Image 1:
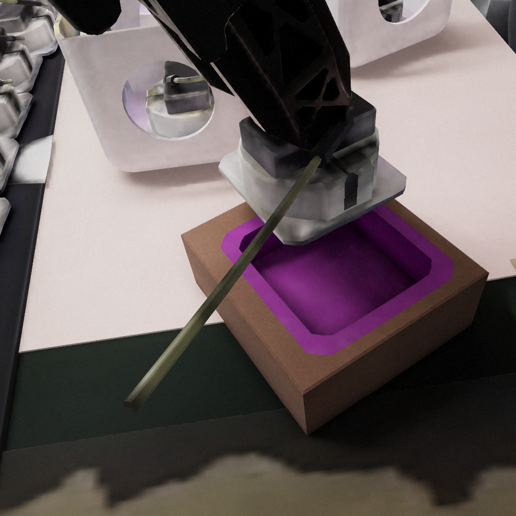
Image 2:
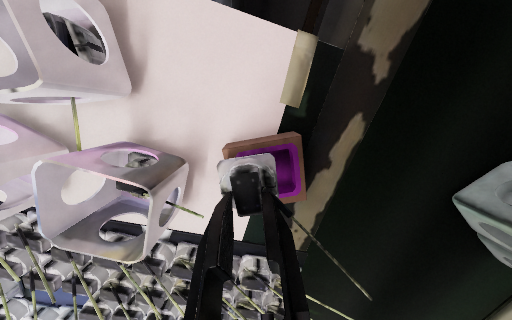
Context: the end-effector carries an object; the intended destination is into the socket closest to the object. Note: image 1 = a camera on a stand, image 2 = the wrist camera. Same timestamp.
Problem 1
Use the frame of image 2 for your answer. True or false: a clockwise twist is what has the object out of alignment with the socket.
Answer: True

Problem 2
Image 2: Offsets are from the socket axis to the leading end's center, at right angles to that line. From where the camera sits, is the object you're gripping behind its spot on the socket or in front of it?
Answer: In front

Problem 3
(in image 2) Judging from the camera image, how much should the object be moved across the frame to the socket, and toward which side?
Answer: 20 mm toward the right
